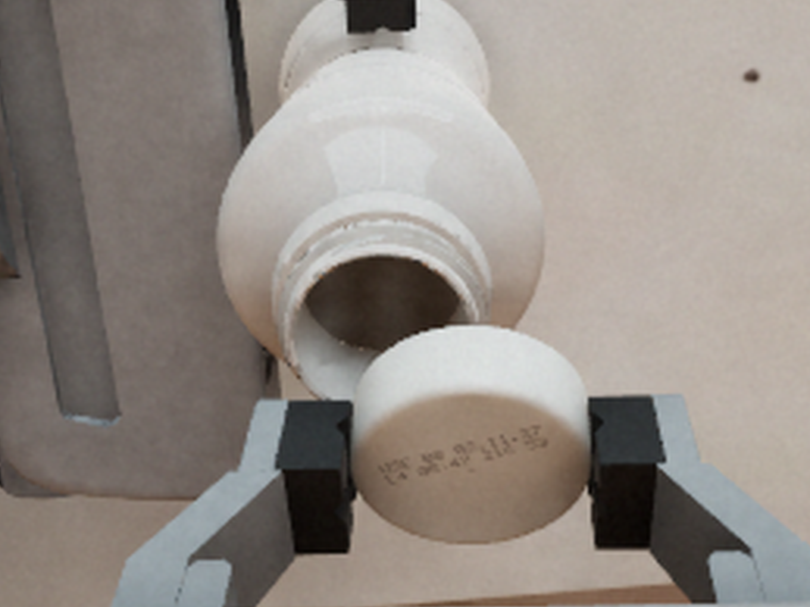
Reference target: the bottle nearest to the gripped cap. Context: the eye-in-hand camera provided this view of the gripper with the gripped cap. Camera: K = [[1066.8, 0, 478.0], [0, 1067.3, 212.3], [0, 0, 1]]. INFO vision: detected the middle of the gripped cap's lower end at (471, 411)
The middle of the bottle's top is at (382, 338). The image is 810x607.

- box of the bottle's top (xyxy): [283, 247, 480, 422]
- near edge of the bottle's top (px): (374, 247)
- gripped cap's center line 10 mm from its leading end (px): (471, 458)
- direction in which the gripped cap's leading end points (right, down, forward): [-0.01, -0.59, 0.81]
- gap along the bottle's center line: 9.9 mm
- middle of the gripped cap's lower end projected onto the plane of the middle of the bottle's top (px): (466, 380)

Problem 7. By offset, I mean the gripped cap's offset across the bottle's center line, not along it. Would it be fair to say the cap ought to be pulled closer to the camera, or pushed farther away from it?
pulled

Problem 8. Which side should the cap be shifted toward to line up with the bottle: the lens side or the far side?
the lens side

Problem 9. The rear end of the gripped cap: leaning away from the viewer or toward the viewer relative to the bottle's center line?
away

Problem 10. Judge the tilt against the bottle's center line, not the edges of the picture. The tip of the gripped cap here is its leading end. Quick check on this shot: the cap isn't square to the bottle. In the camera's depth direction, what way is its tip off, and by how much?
Toward the camera, 15°

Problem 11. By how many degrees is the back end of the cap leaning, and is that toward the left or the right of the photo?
5°, toward the left.
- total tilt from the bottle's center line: 15°
